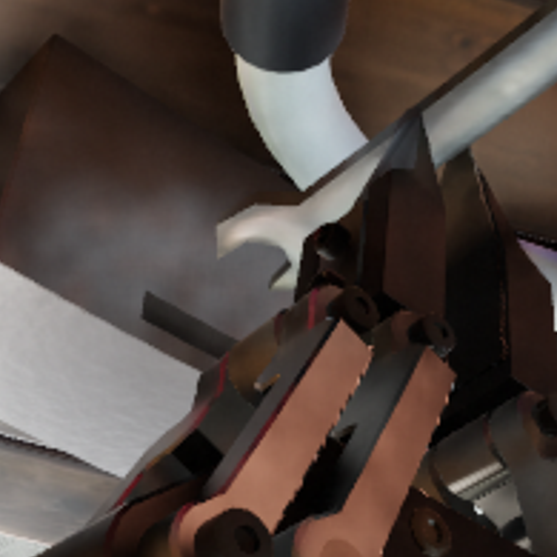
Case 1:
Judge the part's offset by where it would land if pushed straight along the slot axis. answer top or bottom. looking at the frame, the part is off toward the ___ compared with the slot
top
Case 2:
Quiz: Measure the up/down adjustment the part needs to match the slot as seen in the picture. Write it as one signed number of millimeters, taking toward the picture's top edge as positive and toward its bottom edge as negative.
-5.5 mm
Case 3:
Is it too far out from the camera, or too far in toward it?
Too far out from the camera, 7.8 mm.
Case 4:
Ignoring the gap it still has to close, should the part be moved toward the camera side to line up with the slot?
Yes
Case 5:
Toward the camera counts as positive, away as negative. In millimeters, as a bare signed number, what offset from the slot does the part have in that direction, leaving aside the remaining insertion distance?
-7.8
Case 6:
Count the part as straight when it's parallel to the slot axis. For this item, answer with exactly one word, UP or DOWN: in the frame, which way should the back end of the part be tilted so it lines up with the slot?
UP
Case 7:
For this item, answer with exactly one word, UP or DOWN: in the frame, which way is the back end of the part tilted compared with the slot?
DOWN
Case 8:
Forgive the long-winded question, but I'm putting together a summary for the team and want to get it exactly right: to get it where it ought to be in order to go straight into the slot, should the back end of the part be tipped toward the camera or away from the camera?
Away
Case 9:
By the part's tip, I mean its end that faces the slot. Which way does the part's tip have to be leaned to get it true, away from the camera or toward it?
Toward
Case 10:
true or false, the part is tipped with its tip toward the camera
false
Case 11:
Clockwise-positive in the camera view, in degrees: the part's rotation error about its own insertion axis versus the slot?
7°
